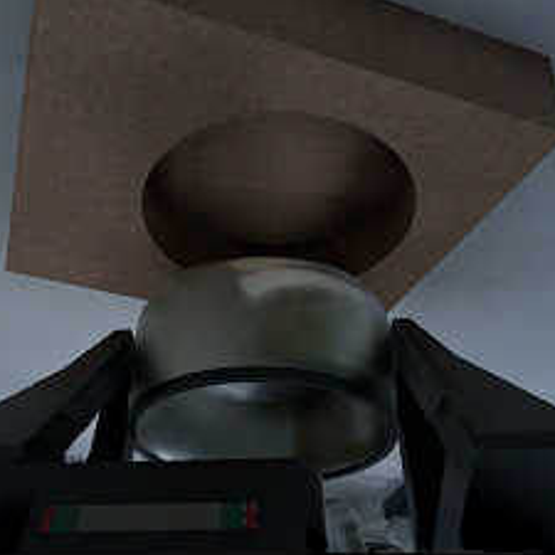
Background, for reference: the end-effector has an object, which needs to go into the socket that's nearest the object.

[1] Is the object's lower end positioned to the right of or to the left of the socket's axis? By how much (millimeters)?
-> 4 mm left
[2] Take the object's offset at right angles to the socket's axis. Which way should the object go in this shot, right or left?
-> It should go right.
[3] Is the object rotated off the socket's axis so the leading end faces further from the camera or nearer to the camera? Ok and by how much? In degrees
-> 1 deg further
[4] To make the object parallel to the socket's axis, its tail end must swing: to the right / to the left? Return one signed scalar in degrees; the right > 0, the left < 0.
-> 0
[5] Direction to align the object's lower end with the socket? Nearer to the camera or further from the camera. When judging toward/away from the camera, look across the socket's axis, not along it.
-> Nearer
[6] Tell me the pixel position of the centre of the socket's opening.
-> [277, 217]
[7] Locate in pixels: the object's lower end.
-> [262, 318]
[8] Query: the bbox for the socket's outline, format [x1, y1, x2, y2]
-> [141, 111, 416, 292]
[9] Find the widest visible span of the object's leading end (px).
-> 224
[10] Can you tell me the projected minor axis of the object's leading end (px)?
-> 123
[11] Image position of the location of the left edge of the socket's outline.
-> [142, 217]
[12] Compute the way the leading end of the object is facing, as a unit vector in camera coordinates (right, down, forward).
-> [0.04, -0.88, 0.48]
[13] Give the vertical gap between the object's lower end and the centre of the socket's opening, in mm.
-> 15
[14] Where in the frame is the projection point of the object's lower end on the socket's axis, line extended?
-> [276, 263]
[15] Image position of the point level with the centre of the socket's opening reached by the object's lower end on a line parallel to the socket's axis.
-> [263, 274]
